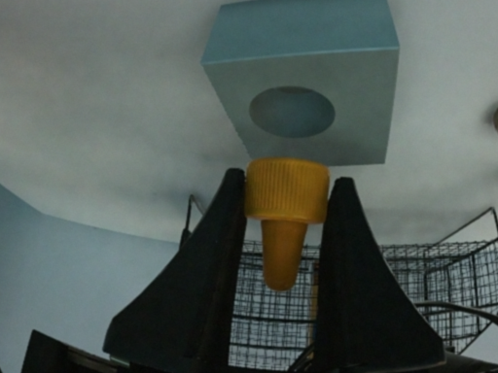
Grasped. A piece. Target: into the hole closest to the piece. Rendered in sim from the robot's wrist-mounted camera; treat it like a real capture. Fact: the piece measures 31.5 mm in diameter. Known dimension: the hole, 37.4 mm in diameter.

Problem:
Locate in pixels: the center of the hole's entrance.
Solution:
x=291, y=114
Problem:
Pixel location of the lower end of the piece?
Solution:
x=288, y=168
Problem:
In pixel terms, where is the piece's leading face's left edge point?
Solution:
x=247, y=164
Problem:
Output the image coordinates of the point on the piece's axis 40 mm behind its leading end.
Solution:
x=280, y=275
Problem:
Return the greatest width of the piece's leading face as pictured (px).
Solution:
84 px
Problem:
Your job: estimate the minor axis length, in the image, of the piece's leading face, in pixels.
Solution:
20 px
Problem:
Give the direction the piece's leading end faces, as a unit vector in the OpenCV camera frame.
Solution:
[0.07, -0.92, 0.37]
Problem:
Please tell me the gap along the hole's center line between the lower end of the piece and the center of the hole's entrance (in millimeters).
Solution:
28 mm
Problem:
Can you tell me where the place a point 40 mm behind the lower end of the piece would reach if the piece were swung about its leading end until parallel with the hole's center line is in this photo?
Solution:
x=281, y=274
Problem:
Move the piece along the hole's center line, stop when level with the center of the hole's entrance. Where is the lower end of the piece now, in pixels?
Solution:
x=292, y=110
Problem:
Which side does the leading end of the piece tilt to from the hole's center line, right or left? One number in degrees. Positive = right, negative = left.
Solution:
0
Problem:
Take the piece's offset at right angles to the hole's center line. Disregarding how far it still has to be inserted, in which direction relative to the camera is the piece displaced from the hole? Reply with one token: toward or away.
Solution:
toward
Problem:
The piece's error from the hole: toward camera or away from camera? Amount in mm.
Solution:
Toward camera, 3 mm.
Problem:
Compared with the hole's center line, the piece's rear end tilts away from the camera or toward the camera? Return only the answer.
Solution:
away
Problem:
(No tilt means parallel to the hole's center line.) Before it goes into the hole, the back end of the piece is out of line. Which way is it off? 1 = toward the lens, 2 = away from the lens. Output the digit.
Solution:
2
